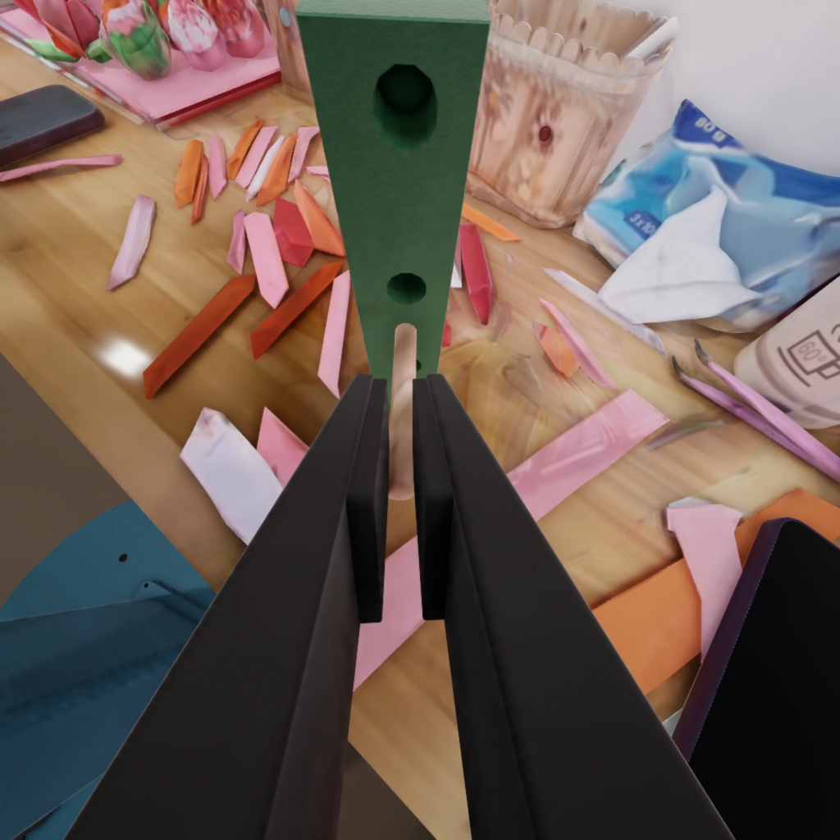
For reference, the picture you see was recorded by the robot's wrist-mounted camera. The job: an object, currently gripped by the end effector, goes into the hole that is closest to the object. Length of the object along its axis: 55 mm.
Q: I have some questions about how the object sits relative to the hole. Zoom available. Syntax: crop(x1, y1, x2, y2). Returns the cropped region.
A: crop(300, 210, 510, 420)
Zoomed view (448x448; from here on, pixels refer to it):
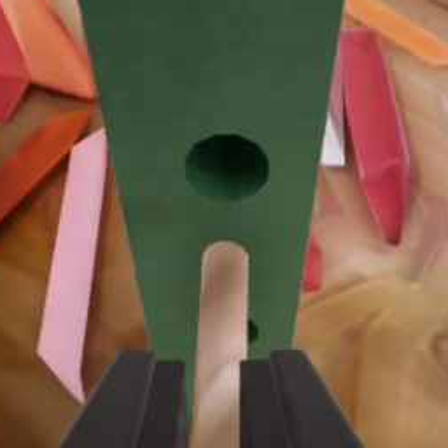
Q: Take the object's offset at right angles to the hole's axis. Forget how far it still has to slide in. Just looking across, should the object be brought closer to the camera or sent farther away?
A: closer
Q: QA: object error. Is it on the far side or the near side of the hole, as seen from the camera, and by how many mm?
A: Far side, 5.5 mm
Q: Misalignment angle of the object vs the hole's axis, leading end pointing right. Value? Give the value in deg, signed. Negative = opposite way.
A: 1
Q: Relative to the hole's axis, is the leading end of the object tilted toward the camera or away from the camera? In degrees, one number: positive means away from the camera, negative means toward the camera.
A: 8
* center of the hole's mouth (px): [226, 169]
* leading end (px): [225, 256]
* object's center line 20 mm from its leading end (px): [221, 358]
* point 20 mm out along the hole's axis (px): [226, 277]
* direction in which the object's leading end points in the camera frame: [0.00, -0.85, 0.53]
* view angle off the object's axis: 42 deg
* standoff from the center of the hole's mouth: 11.7 mm
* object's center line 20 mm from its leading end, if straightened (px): [225, 371]
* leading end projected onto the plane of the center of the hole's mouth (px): [226, 197]
